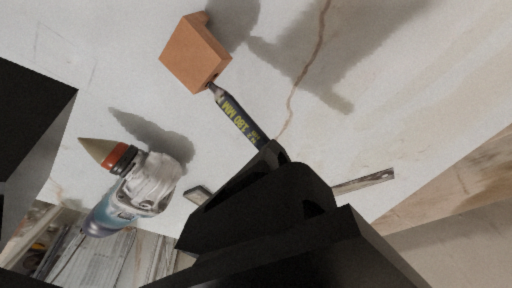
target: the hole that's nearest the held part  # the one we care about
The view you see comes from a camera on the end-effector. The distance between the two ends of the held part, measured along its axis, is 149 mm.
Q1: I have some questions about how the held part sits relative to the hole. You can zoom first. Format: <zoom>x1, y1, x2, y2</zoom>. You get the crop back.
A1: <zoom>170, 40, 270, 140</zoom>
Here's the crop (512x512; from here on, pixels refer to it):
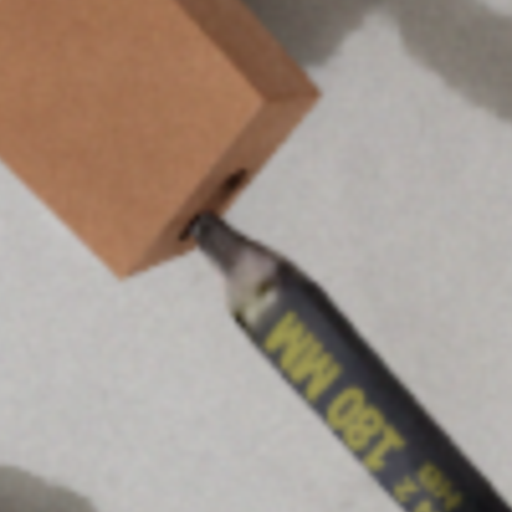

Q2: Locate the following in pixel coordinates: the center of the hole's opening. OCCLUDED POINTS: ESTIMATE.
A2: (213, 205)

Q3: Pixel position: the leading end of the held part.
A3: (200, 220)

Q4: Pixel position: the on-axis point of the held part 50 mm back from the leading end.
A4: (424, 473)

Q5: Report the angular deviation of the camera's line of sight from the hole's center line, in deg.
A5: 78 degrees

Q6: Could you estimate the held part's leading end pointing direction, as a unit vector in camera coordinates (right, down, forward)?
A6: [-0.66, -0.74, -0.15]

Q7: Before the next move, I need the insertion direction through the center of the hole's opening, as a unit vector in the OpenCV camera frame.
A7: [-0.68, -0.70, -0.21]

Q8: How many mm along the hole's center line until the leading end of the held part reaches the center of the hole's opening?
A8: 0.9 mm

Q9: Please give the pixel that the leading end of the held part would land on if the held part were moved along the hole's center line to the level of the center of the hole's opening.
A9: (195, 216)

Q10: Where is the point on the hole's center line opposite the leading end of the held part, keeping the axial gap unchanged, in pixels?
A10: (217, 209)

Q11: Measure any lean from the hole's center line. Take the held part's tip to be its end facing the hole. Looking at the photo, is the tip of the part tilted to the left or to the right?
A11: To the right.

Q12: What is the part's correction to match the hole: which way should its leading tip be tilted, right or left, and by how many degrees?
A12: Left, 2 degrees

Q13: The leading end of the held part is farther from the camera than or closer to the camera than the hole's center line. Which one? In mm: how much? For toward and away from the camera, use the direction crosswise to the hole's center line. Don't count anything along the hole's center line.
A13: Can't tell exactly from this view: probably between 13.0 mm closer and 2.0 mm farther. I'd look again from closer, or from another side.

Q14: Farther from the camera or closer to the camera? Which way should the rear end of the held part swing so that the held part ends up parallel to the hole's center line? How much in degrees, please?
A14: farther, 4 degrees

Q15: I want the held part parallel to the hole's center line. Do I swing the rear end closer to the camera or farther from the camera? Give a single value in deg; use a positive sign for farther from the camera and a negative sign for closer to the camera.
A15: +4

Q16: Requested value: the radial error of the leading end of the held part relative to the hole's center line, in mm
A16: 4.2 mm
